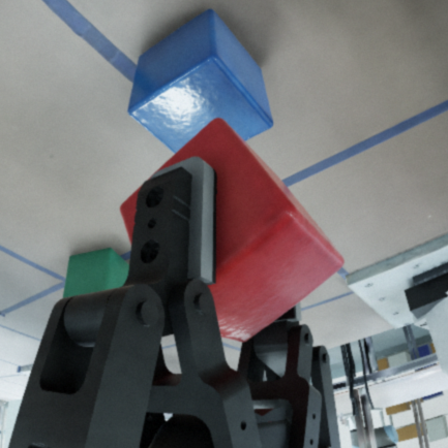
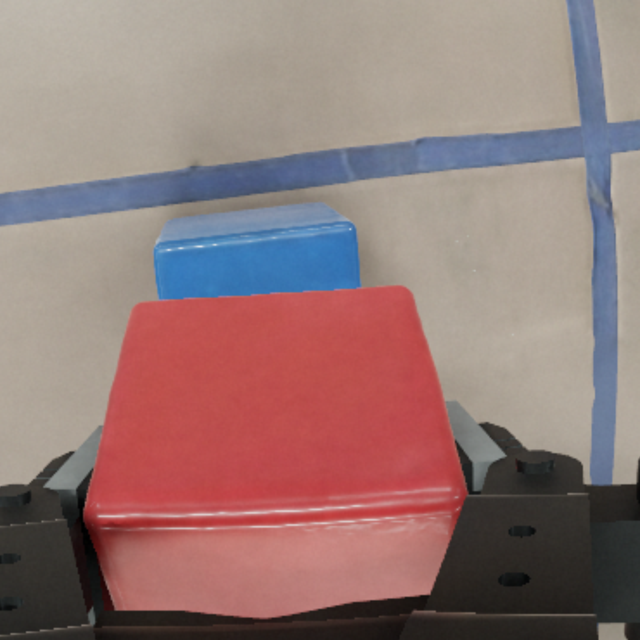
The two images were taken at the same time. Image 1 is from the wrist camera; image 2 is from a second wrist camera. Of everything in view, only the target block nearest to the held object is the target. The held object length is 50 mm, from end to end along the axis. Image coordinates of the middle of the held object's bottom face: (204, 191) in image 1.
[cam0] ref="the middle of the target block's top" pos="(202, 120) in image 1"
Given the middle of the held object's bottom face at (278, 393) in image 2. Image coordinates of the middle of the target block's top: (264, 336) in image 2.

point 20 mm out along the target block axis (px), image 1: (203, 151)
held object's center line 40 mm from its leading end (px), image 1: (250, 269)
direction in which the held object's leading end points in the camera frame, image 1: [-0.41, -0.61, 0.67]
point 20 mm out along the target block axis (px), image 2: (271, 361)
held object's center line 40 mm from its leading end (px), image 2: (281, 566)
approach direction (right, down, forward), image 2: [0.00, -0.13, 0.99]
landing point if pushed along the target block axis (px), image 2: (263, 335)
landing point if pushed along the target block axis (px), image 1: (202, 120)
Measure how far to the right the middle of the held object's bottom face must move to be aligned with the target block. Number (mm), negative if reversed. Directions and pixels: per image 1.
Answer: 0.0
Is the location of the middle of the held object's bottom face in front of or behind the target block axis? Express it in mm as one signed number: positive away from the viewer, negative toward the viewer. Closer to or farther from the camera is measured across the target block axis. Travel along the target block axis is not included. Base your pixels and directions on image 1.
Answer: 0.3
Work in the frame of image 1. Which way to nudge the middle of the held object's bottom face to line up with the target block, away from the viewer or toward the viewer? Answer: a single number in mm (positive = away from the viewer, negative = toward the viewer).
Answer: -0.3
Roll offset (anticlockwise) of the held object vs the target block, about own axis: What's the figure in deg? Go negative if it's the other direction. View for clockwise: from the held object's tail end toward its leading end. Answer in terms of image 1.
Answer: -1.2
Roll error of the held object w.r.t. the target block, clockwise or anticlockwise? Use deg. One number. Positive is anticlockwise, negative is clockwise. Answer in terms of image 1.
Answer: -1.2
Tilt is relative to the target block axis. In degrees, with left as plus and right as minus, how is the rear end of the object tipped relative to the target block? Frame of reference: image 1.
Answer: -20.4°
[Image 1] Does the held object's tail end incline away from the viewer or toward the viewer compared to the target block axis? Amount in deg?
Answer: toward, 8.3 degrees
